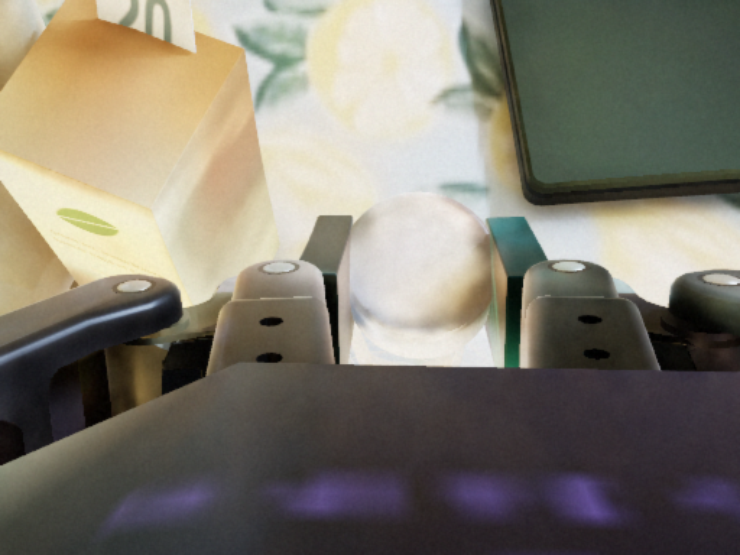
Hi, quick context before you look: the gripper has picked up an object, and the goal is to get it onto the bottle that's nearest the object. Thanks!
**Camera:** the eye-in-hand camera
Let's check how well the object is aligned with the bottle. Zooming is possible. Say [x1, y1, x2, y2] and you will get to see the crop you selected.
[260, 150, 530, 420]
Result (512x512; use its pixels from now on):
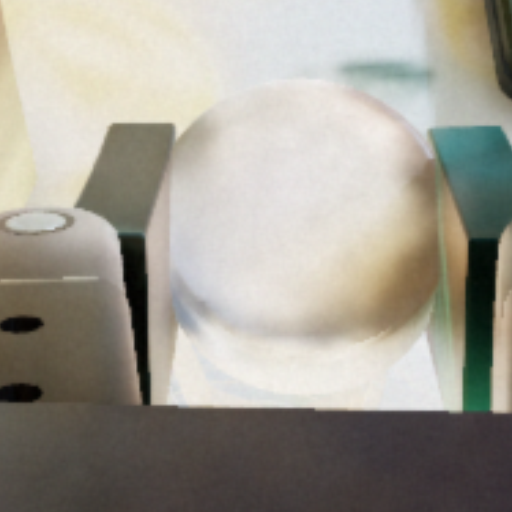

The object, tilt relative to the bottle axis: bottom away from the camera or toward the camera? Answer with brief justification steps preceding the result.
Bottom at (301, 262)
10 mm back along its center line: (302, 226)
If it were straight, that would be at (308, 219)
The difference has a component of 7.4 px toward the camera
At about 9.48 px/mm, that's 7.4 / 9.48 = 0.8 mm
Its top leans asin(0.8 / 10) = 5° that way, so its bottom points away from the camera
=> away

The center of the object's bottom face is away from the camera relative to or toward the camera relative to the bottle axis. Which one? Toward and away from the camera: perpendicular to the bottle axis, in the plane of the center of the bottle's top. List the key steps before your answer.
Bottom at (301, 262), bottle at (280, 319)
Gap along the axis ≈ 3.2 mm
Pushed straight on, it lands at (299, 275)
Its miss has a component of 46.0 px away from the camera
Scale that way ≈ 9.03 px/mm
Offset = 46.0 / 9.03 = 5.1 mm
=> away

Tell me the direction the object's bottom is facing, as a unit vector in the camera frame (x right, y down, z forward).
[0.04, 0.36, 0.93]
